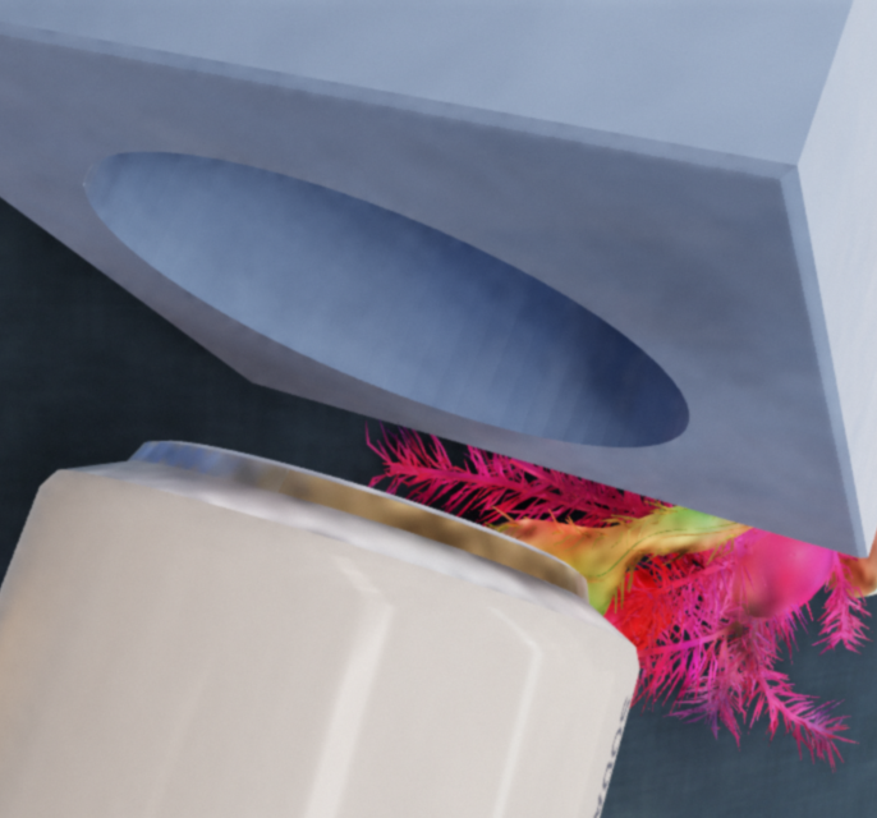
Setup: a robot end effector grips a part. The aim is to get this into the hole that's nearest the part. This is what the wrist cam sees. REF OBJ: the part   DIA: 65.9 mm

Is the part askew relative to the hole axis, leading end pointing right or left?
Left
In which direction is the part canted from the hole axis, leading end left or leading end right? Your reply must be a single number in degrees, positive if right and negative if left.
-4
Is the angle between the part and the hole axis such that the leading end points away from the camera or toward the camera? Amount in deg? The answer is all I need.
Toward, 1 degree
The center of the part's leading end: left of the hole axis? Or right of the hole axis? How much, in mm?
Right, 6 mm
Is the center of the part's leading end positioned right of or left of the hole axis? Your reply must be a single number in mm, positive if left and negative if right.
-6
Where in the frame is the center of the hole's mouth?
[389, 322]
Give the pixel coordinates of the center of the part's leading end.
[369, 512]
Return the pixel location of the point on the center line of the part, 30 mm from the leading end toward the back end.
[281, 784]
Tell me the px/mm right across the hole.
8.8
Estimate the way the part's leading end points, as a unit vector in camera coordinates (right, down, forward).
[0.28, -0.94, 0.21]
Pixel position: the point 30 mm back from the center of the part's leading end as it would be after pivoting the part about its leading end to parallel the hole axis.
[262, 779]
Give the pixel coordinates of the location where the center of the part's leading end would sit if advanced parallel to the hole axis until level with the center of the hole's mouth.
[439, 340]
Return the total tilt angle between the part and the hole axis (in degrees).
4 degrees
